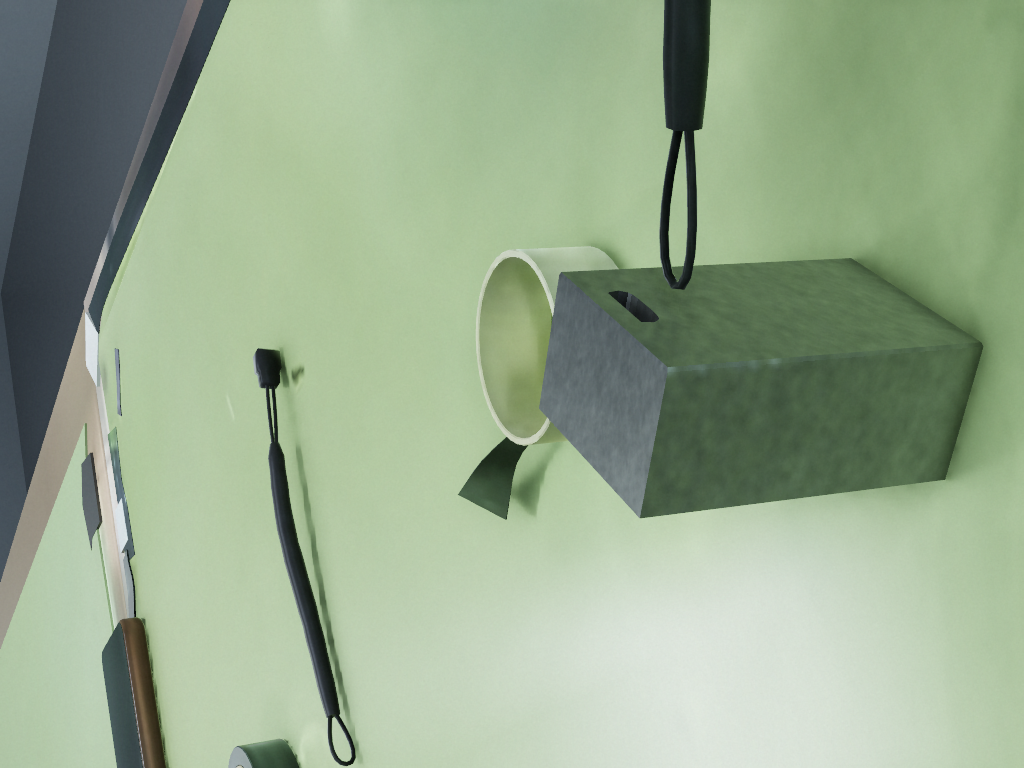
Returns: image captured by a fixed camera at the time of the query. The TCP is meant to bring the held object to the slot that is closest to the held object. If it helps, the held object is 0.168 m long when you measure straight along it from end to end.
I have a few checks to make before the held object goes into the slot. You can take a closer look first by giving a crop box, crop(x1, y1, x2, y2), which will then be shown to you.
crop(530, 60, 870, 400)
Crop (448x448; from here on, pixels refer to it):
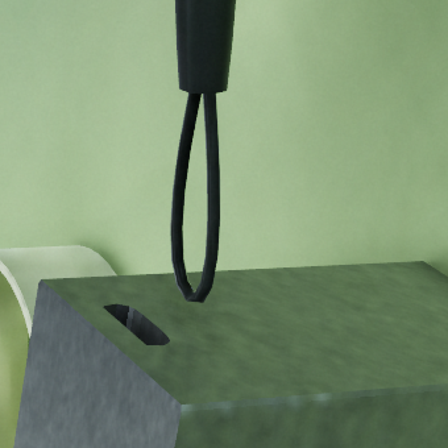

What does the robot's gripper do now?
Swing the held object's tail end 5.7° to the right and 2.7° further from the camera, pivoting on its leading end. Shift the held object 0.0053 m to the left and 0.0029 m nearer to the camera. Then push it straight in.
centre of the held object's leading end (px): (191, 302)
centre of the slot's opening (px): (138, 324)
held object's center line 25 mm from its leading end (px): (207, 87)
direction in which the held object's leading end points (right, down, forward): [-0.02, 0.89, 0.46]
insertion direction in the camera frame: [-0.13, 0.89, 0.43]
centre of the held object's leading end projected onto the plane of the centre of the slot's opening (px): (187, 323)
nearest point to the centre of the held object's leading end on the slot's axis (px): (142, 303)
